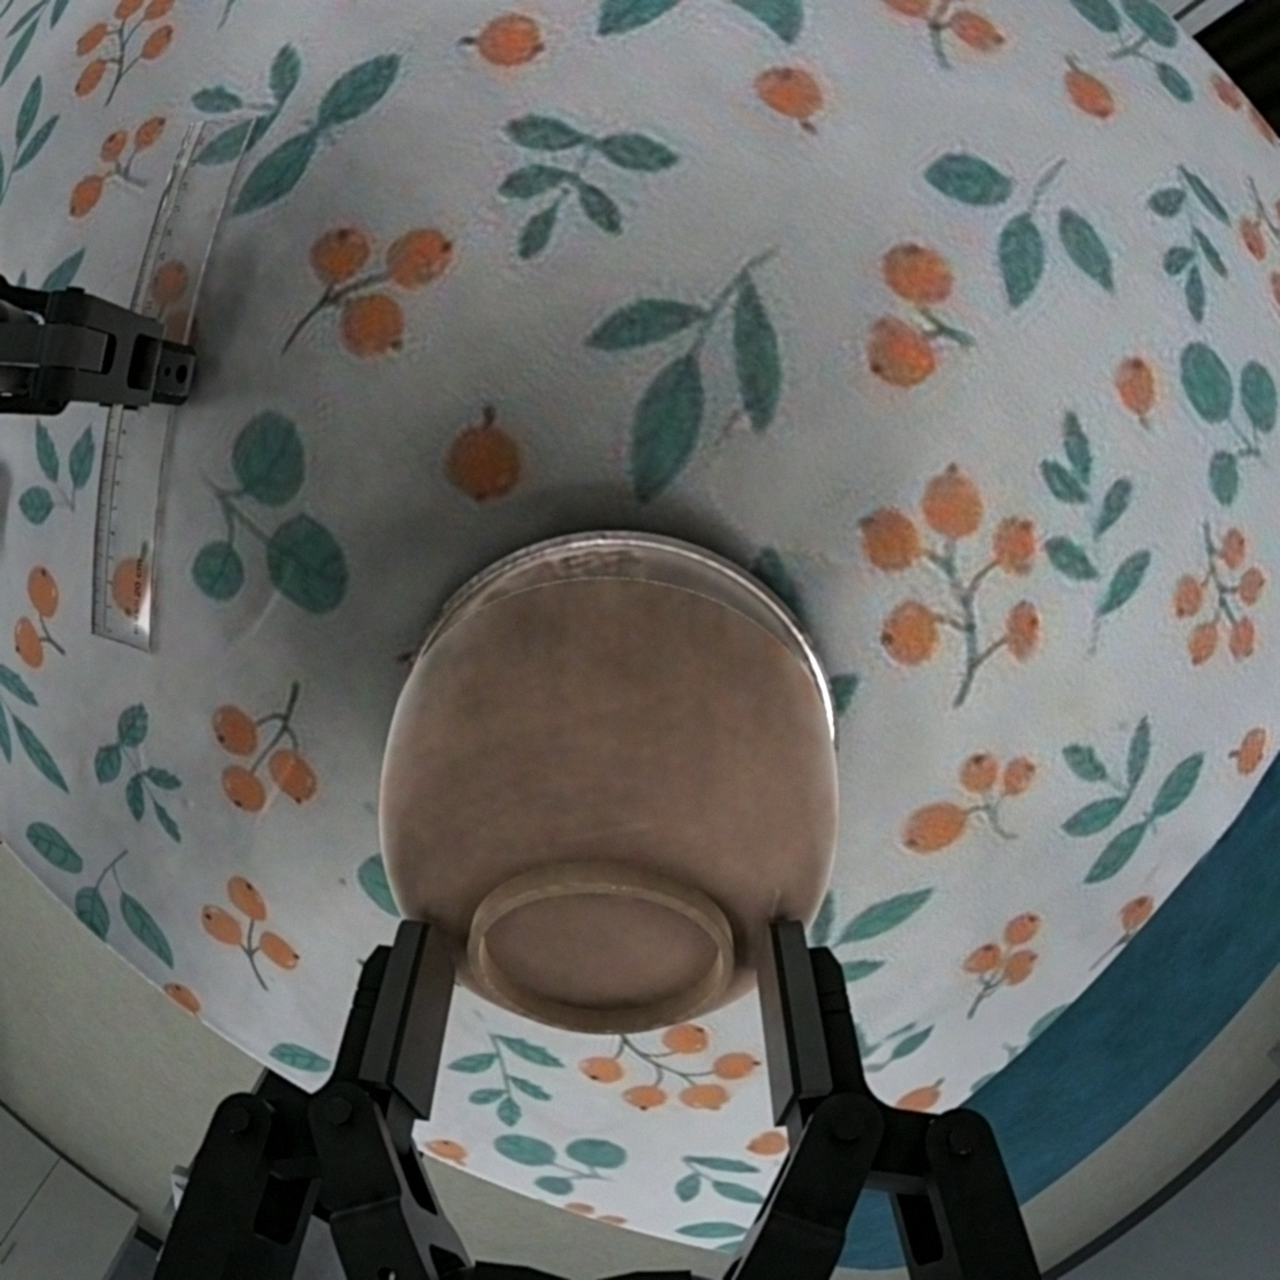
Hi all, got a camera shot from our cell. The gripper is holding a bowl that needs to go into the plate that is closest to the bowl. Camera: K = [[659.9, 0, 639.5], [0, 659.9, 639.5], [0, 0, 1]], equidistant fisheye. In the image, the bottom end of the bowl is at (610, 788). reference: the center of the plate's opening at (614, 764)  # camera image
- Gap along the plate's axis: 29.1 mm
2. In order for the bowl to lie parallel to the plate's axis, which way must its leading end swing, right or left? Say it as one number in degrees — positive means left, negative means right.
-1
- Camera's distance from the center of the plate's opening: 20.5 cm
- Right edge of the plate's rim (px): (823, 780)
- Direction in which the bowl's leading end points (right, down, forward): [0.00, -0.44, 0.90]
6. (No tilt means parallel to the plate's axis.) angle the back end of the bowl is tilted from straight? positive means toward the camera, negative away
-13°
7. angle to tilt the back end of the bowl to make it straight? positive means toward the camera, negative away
+13°
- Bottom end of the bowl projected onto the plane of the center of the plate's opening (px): (614, 746)
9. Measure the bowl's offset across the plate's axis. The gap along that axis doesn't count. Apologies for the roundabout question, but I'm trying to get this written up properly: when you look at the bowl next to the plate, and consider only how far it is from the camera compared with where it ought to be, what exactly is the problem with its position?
It's too close to the camera
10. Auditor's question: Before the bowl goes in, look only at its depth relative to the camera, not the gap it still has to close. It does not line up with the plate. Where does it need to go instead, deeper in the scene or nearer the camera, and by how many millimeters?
Deeper in the scene, 6.0 mm
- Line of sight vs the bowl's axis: 39°
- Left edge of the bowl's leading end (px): (393, 765)
